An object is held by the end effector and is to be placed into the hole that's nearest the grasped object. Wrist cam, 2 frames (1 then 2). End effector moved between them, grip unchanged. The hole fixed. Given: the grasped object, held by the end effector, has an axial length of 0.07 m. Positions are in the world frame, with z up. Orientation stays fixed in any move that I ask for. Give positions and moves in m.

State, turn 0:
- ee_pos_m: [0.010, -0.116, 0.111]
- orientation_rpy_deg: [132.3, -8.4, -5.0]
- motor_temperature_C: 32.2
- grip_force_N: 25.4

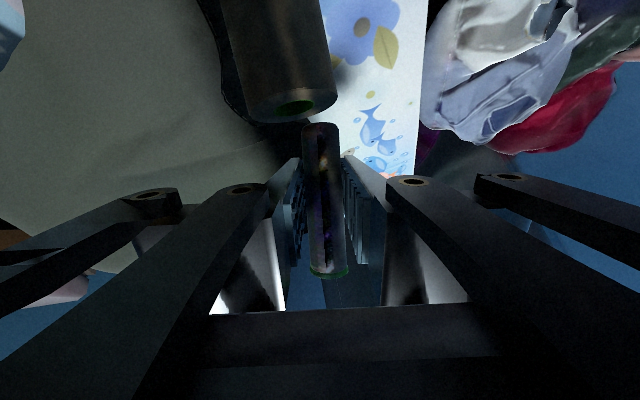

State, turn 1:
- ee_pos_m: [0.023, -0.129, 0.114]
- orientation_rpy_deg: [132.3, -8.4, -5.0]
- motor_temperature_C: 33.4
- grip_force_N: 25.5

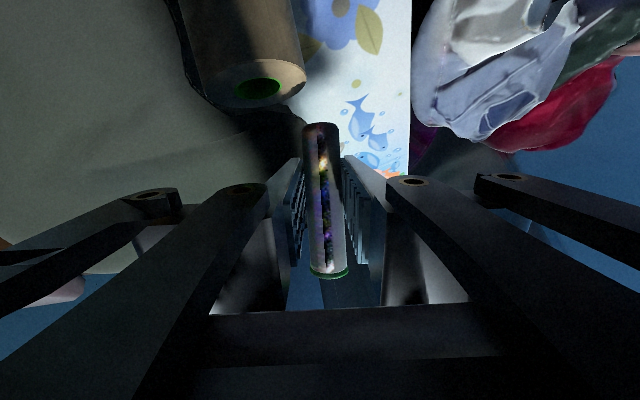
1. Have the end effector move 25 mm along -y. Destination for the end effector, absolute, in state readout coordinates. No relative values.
[0.023, -0.154, 0.114]
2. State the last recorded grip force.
25.5 N
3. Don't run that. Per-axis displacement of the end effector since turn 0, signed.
[0.013, -0.013, 0.003]
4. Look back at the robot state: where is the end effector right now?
[0.023, -0.129, 0.114]
